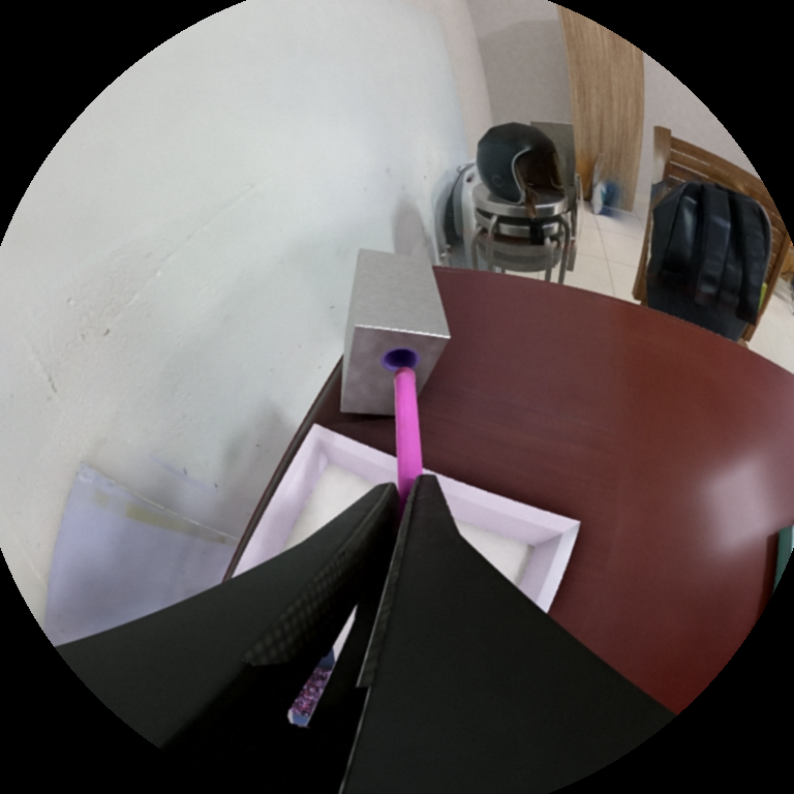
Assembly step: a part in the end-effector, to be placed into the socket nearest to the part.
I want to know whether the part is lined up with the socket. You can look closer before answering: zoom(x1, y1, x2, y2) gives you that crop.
zoom(310, 290, 470, 450)
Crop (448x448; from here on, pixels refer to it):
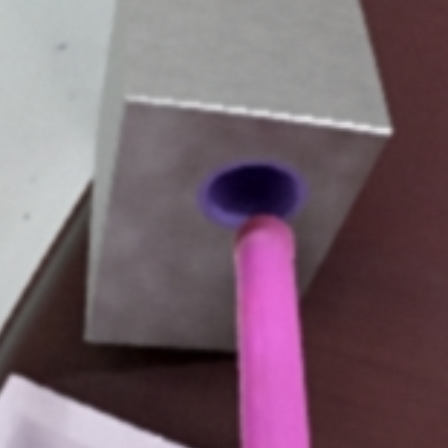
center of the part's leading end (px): (262, 231)
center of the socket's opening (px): (252, 196)
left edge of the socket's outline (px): (205, 201)
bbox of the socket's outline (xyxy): [205, 164, 299, 225]
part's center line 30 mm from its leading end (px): (274, 431)
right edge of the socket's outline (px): (299, 192)
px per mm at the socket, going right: 7.0
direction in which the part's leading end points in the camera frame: [-0.03, -0.77, 0.64]
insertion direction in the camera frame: [-0.06, -0.84, 0.53]
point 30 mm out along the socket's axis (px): (269, 387)
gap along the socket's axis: 10.1 mm
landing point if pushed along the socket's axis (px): (257, 172)

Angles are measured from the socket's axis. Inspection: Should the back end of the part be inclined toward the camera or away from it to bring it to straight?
The back end should be inclined 8° away from the camera.

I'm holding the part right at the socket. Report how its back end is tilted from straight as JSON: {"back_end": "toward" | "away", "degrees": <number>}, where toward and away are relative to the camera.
{"back_end": "toward", "degrees": 8}

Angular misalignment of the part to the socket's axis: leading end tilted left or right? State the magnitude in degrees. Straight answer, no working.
right, 1 deg

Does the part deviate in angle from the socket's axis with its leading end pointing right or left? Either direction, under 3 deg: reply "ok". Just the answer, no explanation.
ok

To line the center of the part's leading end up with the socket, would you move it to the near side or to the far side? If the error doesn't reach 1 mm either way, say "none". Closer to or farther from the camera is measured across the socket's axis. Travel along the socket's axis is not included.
far side

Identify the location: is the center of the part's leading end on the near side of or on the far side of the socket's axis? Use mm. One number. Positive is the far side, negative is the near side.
-5.1
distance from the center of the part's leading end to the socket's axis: 5.2 mm
